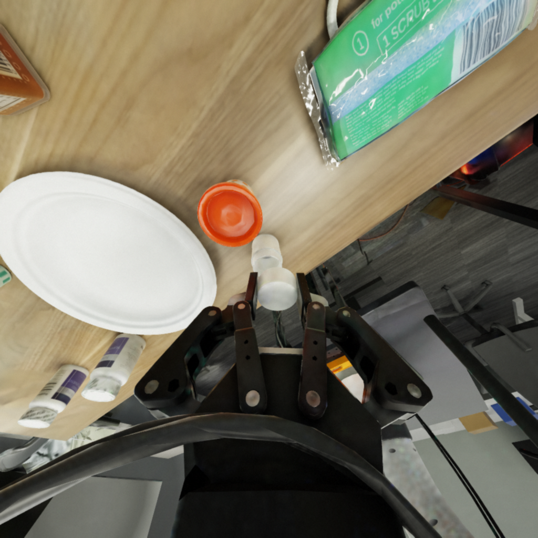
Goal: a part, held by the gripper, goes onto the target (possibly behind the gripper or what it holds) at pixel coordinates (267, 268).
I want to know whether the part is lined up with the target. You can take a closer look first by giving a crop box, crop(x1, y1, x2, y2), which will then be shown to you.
crop(220, 220, 320, 320)
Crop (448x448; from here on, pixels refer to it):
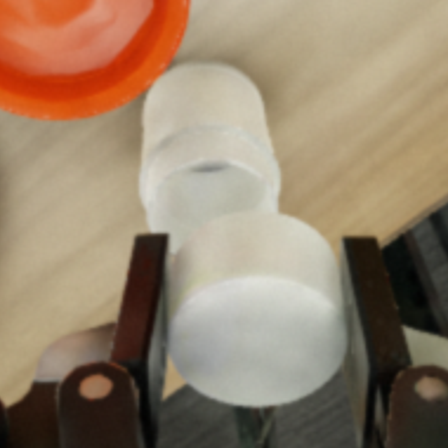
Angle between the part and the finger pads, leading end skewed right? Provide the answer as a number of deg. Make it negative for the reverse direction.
0
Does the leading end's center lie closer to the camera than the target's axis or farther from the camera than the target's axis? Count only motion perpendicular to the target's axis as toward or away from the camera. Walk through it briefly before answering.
Leading end at (254, 277), target at (212, 215)
Gap along the axis ≈ 26.3 mm
Pushed straight on, it lands at (244, 201)
Its miss has a component of 10.0 px closer to the camera
Scale that way ≈ 3.68 px/mm
Offset = 10.0 / 3.68 = 2.7 mm
Final answer: Closer
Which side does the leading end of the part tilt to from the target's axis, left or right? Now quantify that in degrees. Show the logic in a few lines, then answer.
Leading end at (254, 277)
20 mm back along its center line: (257, 350)
If it were straight, that would be at (264, 348)
The difference has a component of 7.1 px left
At about 5.64 px/mm, that's 7.1 / 5.64 = 1.3 mm
Its rear end leans asin(1.3 / 20) = 4° that way, so its leading end points right
Final answer: 4° right
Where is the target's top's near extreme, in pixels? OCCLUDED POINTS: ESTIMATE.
(205, 158)
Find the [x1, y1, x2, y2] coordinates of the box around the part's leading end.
[172, 209, 337, 337]
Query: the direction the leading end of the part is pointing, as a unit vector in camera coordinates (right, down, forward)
[0.01, -0.60, 0.80]
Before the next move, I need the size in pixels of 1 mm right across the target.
4.5
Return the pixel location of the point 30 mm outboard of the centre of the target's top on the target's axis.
(219, 303)
